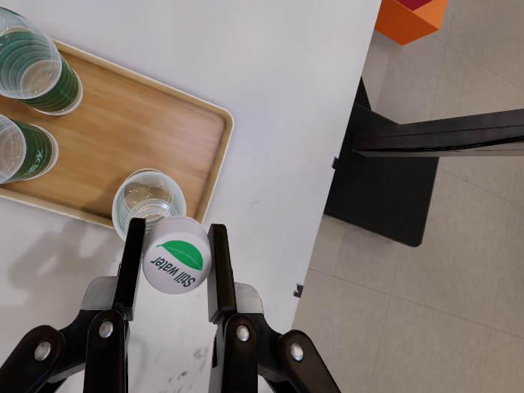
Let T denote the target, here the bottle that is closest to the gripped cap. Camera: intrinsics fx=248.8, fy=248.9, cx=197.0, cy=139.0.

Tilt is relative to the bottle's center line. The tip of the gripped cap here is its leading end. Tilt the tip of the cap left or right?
Left
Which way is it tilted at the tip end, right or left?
right
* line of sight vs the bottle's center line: 17°
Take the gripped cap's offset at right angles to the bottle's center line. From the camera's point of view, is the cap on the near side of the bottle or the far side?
The far side.
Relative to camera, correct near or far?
Near
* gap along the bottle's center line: 19 mm
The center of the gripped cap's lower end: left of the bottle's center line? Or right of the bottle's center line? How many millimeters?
10 mm right
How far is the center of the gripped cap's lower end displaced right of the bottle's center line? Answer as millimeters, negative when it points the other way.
10
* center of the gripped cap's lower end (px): [176, 245]
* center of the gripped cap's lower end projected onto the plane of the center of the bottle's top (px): [172, 234]
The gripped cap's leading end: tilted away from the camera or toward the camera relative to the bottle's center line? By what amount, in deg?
11° toward
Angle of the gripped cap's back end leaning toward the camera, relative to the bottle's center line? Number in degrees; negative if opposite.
-11
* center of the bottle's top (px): [154, 233]
